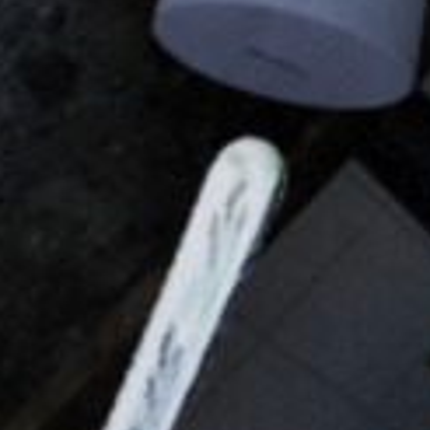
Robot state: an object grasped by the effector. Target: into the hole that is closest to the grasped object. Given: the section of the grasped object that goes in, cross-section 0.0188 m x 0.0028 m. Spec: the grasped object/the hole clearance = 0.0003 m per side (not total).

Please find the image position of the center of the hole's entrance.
(277, 62)
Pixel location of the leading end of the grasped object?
(265, 140)
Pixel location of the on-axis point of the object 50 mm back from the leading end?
(177, 341)
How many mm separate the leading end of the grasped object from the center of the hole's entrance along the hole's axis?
20.9 mm
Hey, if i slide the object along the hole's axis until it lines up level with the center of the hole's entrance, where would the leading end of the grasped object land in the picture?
(283, 64)
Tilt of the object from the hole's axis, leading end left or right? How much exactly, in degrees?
Right, 11°
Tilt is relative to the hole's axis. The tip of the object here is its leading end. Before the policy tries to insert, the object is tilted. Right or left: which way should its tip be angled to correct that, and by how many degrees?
Left, 11 degrees
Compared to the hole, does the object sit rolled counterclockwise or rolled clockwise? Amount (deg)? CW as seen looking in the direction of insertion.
Counterclockwise, 16°
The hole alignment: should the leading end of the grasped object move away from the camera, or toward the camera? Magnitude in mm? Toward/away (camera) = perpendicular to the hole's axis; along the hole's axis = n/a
Can't tell exactly from this view: probably between 9.0 mm toward and 3.0 mm away. I'd look again from closer, or from another side.
